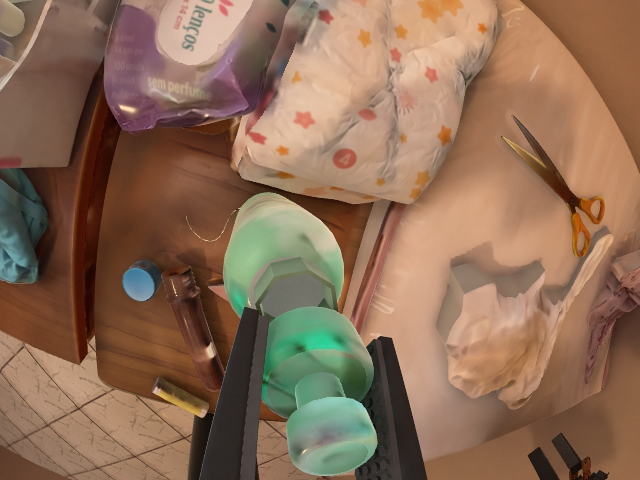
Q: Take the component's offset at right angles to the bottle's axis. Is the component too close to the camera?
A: No.
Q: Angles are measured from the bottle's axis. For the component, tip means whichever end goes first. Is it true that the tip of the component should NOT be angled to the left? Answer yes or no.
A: no
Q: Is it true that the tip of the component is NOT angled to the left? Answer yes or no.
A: yes
